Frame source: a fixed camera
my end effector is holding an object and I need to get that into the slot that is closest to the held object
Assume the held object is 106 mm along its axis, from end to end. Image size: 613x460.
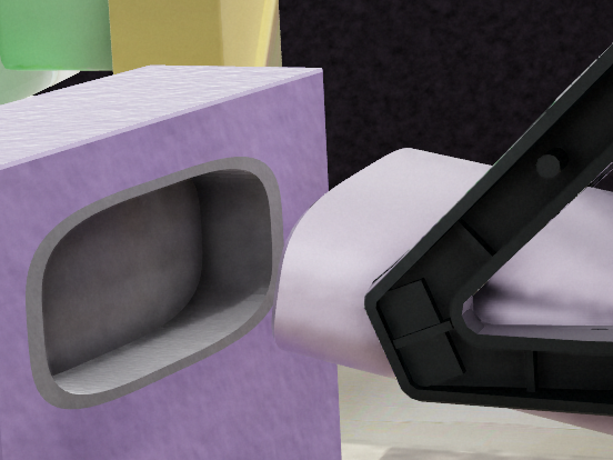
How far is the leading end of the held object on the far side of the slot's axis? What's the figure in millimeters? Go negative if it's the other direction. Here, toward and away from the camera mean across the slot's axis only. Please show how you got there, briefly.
Leading end at [339, 241], slot at [165, 276]
Gap along the axis ≈ 19.0 mm
Pushed straight in, it lands at [216, 234]
Its miss has a component of 48.3 px further from the camera
Scale that way ≈ 3.87 px/mm
Offset = 48.3 / 3.87 = 12.5 mm
=> 12.5
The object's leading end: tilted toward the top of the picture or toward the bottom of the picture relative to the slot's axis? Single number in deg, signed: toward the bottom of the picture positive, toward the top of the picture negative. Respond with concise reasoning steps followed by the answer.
Leading end at [339, 241]
30 mm back along its center line: [560, 293]
If it were straight, that would be at [552, 255]
The difference has a component of 38.1 px toward the bottom of the picture
At about 7.91 px/mm, that's 38.1 / 7.91 = 4.8 mm
Its back end leans asin(4.8 / 30) = 9° that way, so its leading end points toward the top of the picture
=> -9
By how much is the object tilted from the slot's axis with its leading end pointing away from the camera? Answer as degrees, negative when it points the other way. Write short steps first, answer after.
If it were straight, the object would be seen about 62° from end-on
It's seen about 73° from end-on
Its back end leans 73 - 62 = 11° further from the camera, so its leading end points nearer to the camera
=> -11
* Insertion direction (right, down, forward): [-0.82, -0.06, 0.57]
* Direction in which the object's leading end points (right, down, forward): [-0.89, -0.22, 0.40]
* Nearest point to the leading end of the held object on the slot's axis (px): [290, 286]
